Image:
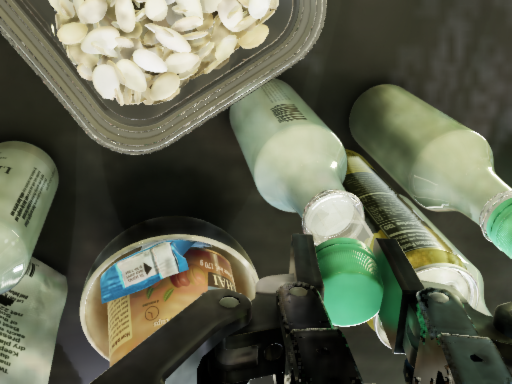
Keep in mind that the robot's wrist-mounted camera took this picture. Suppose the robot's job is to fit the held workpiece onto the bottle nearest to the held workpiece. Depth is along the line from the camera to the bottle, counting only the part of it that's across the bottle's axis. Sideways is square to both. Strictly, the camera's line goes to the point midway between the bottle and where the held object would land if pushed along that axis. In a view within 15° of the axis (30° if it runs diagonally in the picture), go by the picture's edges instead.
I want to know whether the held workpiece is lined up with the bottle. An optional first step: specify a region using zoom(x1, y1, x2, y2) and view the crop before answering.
zoom(220, 180, 380, 340)
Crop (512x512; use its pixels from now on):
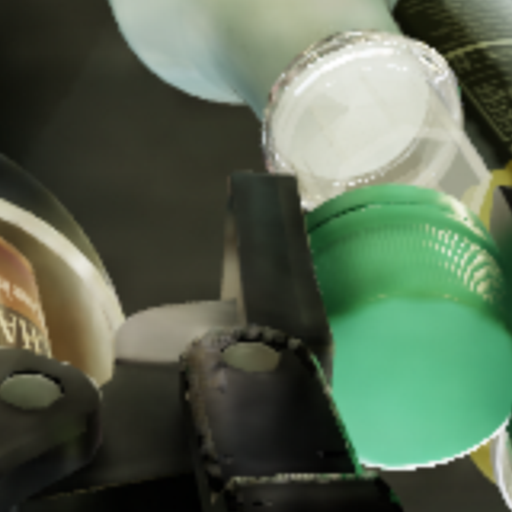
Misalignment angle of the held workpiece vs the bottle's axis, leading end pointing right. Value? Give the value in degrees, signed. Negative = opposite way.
11.7
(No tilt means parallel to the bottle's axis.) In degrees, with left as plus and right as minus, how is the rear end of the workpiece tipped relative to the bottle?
+11.7°
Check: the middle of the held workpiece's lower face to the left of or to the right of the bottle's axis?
Left
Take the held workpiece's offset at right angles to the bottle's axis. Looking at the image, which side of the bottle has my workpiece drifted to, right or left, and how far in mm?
Left, 6.7 mm
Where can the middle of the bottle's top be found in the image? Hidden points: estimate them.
(408, 198)
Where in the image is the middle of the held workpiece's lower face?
(385, 273)
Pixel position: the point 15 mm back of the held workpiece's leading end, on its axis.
(403, 364)
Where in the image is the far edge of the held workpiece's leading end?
(429, 348)
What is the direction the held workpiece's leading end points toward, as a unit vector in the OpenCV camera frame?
[0.02, -0.50, 0.86]
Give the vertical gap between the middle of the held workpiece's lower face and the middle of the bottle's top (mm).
11.8 mm
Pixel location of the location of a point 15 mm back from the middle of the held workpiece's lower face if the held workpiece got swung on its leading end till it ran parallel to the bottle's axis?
(433, 358)
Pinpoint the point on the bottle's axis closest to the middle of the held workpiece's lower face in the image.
(444, 256)
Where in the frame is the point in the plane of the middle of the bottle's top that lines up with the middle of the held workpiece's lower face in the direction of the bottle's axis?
(351, 214)
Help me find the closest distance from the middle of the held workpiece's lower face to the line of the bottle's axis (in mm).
7.1 mm
